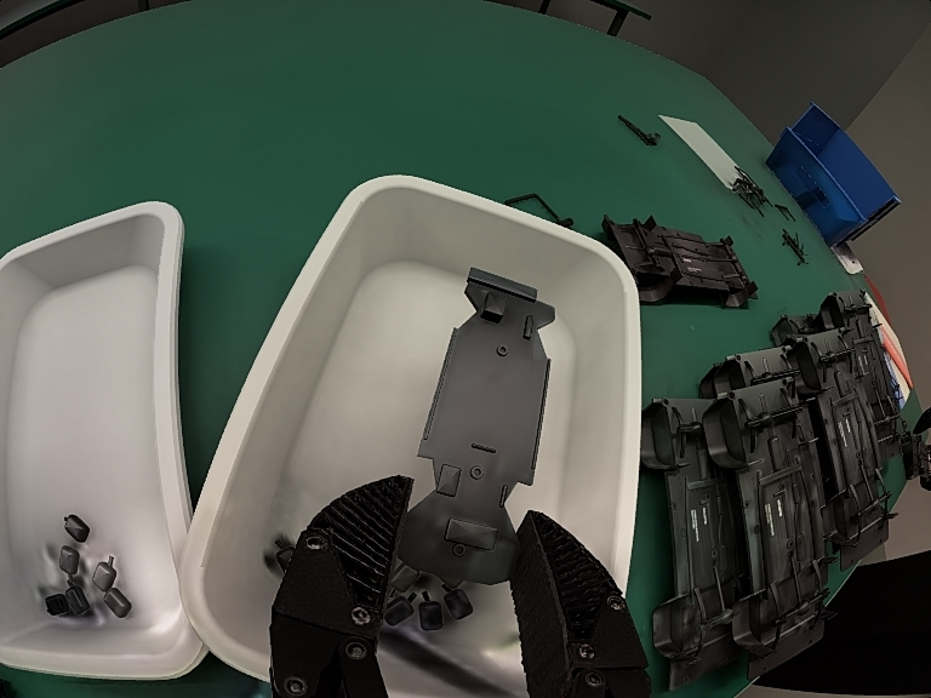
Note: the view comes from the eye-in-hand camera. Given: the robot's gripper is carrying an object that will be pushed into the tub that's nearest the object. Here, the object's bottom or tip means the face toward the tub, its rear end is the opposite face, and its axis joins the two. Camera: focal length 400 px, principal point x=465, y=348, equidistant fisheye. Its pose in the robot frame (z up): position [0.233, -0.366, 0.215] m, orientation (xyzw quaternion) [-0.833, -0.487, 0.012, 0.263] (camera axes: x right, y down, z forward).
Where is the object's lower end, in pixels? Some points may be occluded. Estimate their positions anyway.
x=487, y=413
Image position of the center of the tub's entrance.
x=463, y=404
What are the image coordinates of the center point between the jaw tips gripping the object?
x=461, y=518
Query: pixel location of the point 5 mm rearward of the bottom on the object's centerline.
x=490, y=409
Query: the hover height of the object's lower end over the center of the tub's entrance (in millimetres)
8.9 mm
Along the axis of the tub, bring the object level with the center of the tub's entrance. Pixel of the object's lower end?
x=481, y=420
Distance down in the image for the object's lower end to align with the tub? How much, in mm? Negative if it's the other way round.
-6.2
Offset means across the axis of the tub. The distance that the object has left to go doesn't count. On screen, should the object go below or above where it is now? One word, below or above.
above
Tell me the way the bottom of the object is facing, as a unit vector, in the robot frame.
[0.00, 0.01, -1.00]
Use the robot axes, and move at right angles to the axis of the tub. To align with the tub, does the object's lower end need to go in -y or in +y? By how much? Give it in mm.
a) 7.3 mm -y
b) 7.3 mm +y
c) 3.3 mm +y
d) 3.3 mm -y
d
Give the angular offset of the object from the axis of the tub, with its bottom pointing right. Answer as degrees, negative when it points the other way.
0
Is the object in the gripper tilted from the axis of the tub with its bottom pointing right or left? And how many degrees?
0°
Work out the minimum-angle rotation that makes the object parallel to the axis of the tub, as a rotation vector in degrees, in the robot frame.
[0, 0, 0]
